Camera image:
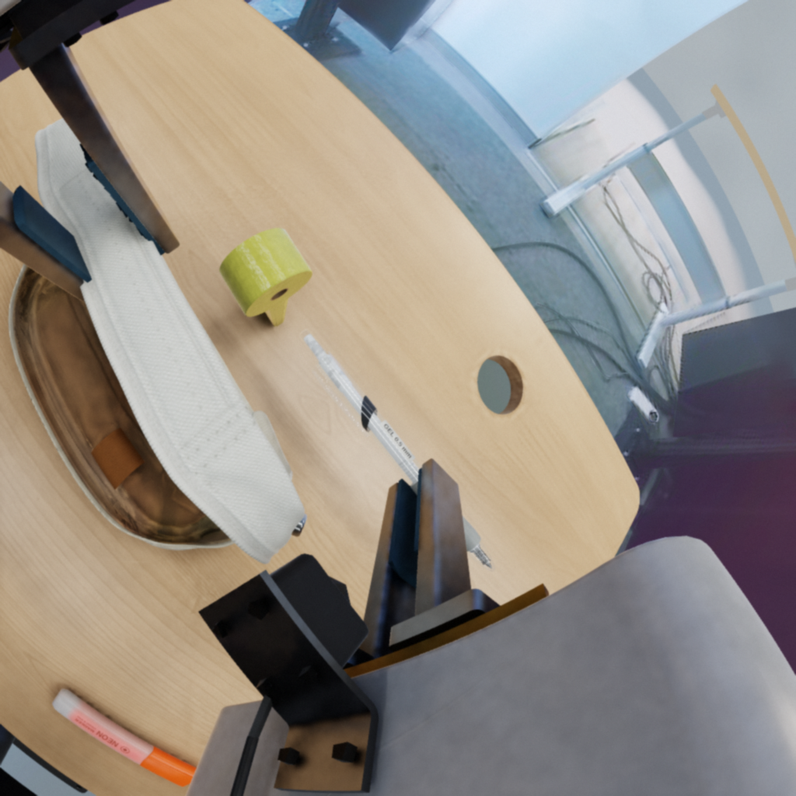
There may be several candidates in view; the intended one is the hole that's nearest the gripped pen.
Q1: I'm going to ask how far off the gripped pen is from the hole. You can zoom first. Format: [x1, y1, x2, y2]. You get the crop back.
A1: [230, 250, 370, 390]
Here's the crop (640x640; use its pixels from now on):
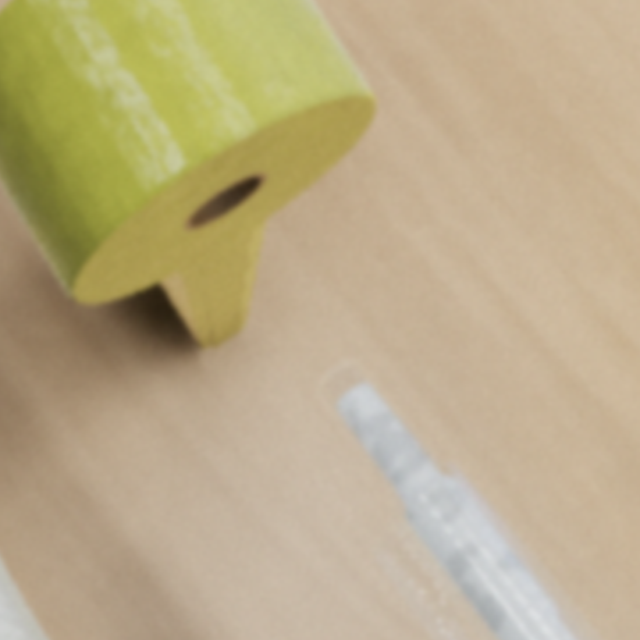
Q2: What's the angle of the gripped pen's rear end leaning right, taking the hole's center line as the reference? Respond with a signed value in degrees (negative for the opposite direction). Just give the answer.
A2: 4
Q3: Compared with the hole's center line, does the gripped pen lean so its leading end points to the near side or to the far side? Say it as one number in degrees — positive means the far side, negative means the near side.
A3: 12
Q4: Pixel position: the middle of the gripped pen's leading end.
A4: (335, 373)
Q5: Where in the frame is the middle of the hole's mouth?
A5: (225, 201)
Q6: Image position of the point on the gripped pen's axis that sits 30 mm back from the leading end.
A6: (507, 595)
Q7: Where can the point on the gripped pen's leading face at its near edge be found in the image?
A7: (330, 366)
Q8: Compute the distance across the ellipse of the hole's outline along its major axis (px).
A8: 87 px
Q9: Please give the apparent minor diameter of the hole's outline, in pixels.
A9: 20 px
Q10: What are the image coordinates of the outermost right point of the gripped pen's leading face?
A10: (356, 357)
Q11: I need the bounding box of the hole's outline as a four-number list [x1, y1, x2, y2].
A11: [189, 176, 262, 226]
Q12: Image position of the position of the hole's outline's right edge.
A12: (261, 178)
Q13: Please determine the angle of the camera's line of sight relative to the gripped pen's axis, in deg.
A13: 71°
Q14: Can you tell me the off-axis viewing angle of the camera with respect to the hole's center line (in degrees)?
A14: 77°
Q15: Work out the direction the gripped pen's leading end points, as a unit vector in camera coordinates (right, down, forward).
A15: [-0.62, -0.78, 0.05]
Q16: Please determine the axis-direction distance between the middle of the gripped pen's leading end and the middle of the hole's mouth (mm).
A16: 21.5 mm
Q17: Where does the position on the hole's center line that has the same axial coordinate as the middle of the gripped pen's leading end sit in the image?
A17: (333, 371)
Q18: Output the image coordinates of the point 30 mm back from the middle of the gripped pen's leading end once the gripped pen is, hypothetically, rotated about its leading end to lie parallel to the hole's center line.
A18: (491, 612)
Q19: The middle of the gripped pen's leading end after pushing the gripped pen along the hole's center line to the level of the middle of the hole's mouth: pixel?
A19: (228, 206)
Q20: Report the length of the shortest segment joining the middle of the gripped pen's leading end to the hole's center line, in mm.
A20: 2.5 mm
